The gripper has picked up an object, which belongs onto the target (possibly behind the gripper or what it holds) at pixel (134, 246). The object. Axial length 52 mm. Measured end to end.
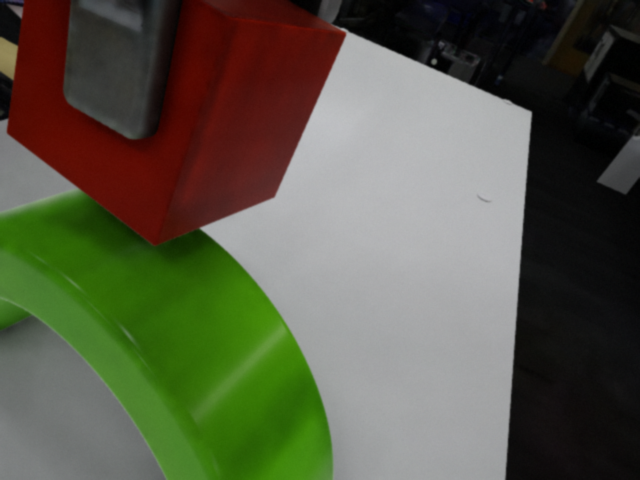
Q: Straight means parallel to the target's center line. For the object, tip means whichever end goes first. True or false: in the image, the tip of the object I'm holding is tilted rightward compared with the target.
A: False
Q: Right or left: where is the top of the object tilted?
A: right
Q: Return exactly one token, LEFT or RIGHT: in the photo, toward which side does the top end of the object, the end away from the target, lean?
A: RIGHT
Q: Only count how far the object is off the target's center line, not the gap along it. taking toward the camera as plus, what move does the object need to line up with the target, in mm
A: +22.6 mm
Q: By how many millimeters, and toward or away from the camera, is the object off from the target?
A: 22.6 mm away from the camera.
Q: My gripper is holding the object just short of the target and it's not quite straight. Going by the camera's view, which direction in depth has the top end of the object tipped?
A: Away from the camera
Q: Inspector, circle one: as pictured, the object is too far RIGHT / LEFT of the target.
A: Right
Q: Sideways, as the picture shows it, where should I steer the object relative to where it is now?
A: Further left
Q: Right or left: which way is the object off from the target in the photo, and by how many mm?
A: Right, 2.0 mm
